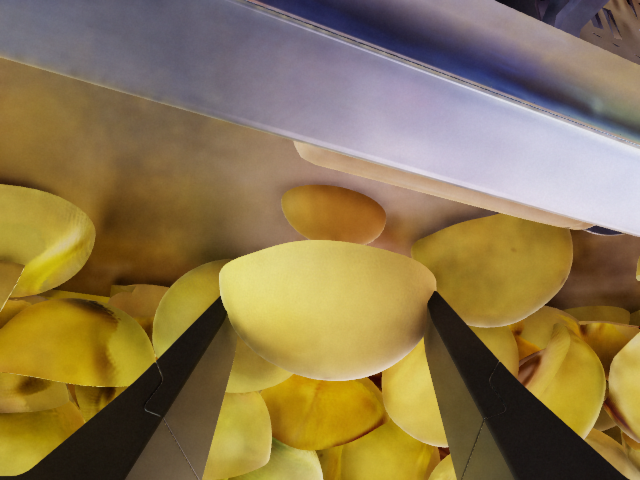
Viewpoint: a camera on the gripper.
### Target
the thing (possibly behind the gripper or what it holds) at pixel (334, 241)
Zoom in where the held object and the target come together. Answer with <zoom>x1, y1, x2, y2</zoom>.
<zoom>150, 100, 470, 420</zoom>
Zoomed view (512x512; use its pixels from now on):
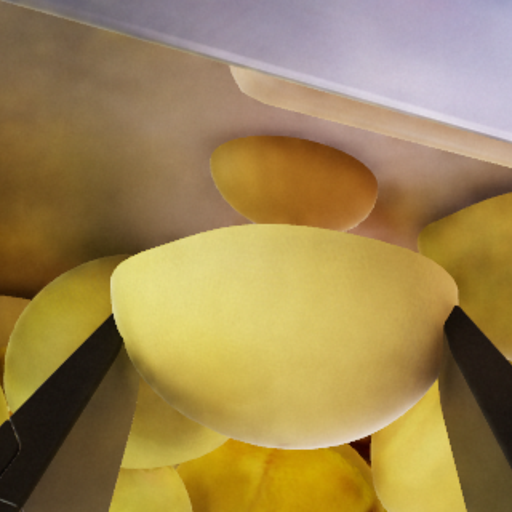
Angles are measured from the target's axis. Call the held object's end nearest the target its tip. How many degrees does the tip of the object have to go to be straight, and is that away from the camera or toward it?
2°, away from the camera
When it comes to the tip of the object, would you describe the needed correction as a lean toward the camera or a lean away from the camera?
Away
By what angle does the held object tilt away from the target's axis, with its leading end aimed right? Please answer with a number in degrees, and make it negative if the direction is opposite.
-1
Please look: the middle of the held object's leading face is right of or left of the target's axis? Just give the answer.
Left
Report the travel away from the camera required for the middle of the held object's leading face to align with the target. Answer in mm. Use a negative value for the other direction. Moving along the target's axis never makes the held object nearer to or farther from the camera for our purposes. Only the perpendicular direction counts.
8.1
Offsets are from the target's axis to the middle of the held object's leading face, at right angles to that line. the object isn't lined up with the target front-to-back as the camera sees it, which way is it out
forward, toward the camera
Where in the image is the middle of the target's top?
[295, 226]
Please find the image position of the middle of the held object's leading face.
[287, 296]
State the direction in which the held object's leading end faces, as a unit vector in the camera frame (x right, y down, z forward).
[-0.01, -0.89, 0.45]
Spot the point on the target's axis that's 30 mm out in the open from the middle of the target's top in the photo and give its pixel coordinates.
[296, 356]
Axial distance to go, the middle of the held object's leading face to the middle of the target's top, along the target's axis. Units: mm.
20.2 mm
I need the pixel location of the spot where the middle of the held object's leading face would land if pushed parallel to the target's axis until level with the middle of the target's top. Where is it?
[287, 208]
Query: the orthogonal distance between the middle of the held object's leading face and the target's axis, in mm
8.3 mm
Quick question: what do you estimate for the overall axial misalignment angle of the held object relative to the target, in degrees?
2°
